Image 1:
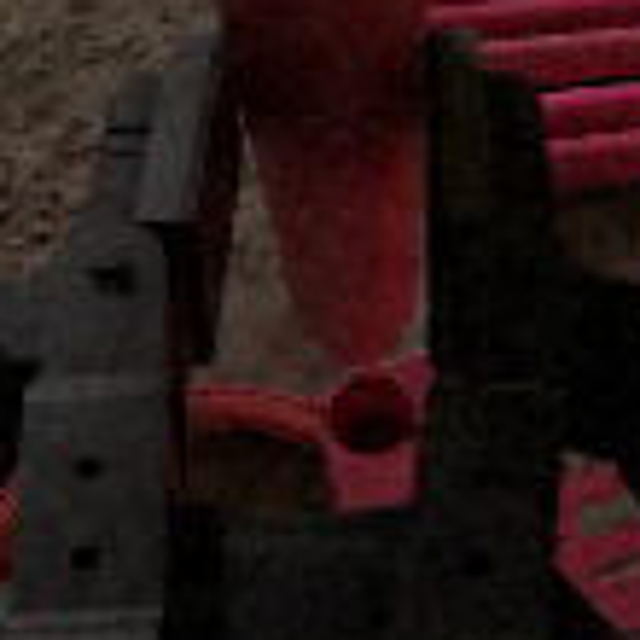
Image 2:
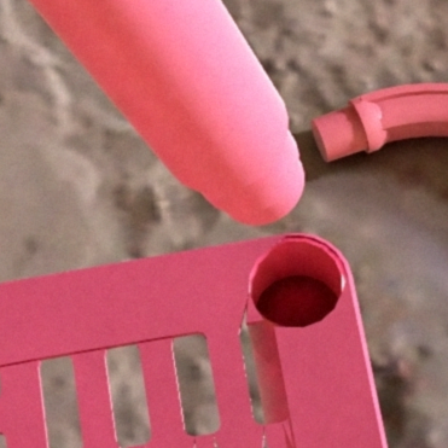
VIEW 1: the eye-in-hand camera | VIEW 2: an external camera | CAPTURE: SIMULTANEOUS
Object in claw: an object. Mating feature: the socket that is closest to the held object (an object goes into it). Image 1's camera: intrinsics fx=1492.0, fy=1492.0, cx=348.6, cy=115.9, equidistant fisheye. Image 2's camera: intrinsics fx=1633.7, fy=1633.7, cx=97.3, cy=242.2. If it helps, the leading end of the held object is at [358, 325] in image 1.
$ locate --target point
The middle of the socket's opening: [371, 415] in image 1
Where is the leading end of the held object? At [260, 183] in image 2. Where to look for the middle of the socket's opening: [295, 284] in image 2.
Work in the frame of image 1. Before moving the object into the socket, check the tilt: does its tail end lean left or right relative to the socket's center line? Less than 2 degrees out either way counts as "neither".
neither
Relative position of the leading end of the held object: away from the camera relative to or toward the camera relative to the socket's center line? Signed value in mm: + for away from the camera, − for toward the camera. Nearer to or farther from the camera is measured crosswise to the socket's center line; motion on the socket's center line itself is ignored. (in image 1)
-5.1
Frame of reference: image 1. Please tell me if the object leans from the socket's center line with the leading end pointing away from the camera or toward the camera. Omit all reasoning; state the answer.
away
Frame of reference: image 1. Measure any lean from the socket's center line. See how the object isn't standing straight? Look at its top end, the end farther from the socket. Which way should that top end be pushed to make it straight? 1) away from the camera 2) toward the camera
1
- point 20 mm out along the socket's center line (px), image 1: [366, 379]
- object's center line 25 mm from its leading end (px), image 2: [223, 131]
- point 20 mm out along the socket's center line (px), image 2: [292, 251]
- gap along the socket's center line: 56.2 mm
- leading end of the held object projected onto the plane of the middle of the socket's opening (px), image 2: [273, 284]
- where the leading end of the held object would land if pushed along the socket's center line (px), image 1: [373, 434]
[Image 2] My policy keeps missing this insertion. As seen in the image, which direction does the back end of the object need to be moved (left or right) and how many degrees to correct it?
Right, 13 degrees
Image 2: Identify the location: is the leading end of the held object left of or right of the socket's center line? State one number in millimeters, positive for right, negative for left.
-5.1
